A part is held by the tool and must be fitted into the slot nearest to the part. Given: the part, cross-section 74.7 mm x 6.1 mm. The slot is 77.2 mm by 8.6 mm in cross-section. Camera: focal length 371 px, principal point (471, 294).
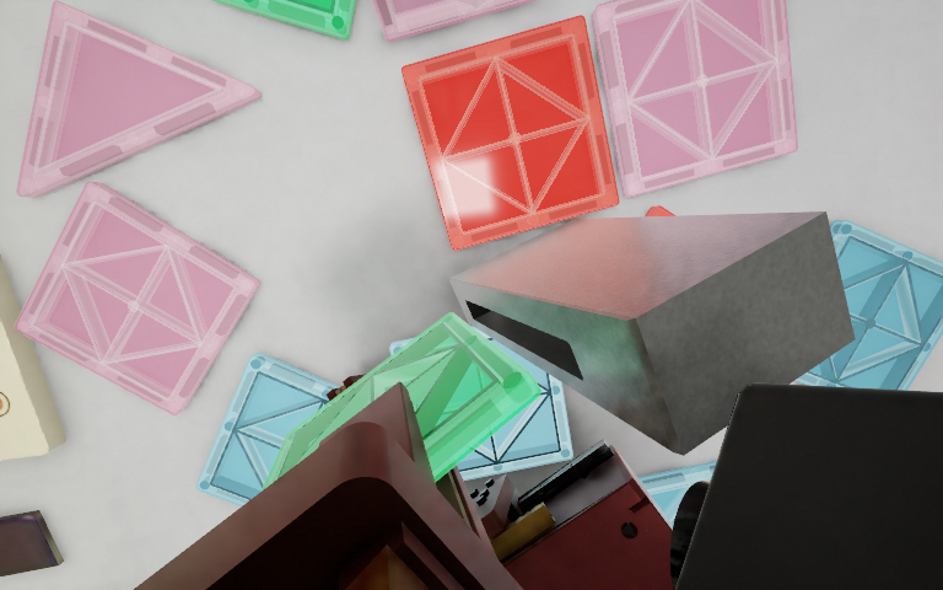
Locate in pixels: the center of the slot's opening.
(504, 326)
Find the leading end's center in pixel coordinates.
(483, 338)
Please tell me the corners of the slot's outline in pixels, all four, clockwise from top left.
(464, 299), (568, 341), (584, 382), (473, 319)
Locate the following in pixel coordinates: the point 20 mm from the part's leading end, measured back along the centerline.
(428, 380)
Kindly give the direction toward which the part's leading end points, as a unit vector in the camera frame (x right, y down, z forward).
[0.79, -0.59, 0.14]
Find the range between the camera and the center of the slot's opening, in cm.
10.6 cm
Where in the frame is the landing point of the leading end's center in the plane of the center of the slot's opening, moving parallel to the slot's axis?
(500, 330)
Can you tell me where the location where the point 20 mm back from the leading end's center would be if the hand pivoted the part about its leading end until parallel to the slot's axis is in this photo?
(422, 370)
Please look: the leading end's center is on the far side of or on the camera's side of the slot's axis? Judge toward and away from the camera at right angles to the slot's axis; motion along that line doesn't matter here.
far side
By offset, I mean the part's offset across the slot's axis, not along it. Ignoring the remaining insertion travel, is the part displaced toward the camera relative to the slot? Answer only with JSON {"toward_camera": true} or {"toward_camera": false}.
{"toward_camera": false}
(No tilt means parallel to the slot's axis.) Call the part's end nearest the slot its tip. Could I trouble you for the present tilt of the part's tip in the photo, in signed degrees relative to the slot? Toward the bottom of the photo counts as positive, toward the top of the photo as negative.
-10°
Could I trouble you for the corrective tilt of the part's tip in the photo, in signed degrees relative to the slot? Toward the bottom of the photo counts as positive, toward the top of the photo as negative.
+10°
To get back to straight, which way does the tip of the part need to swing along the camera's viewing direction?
Away from the camera
